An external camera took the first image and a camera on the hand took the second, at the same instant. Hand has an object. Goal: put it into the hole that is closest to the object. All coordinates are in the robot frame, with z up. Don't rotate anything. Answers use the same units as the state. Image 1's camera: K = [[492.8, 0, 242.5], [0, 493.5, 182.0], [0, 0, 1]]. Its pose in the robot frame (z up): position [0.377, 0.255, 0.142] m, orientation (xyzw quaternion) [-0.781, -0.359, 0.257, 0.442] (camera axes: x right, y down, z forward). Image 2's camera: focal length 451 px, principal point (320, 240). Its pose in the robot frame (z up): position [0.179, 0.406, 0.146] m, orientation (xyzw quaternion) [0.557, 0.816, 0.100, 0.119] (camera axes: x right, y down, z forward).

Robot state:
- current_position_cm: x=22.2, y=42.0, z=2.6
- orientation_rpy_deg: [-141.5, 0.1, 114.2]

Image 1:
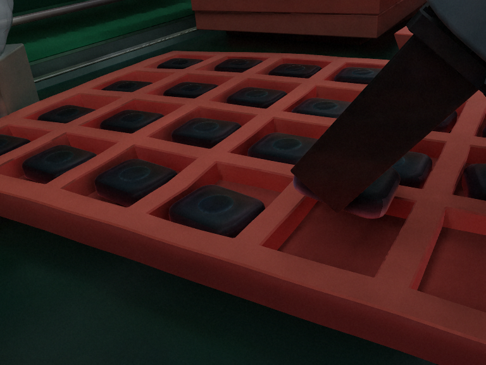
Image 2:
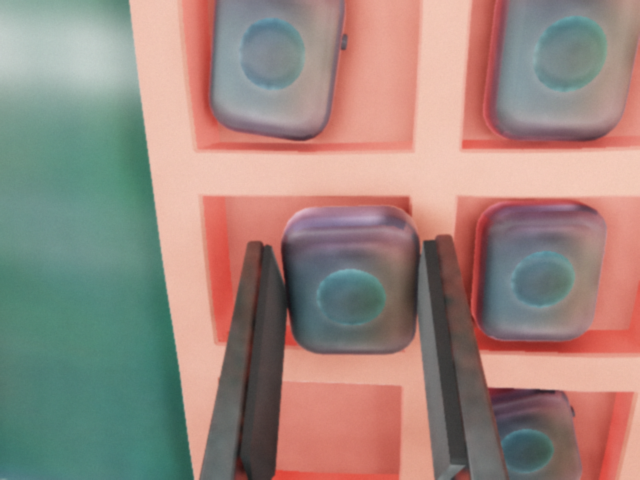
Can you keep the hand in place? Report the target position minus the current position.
x=0.0, y=0.0, z=0.0
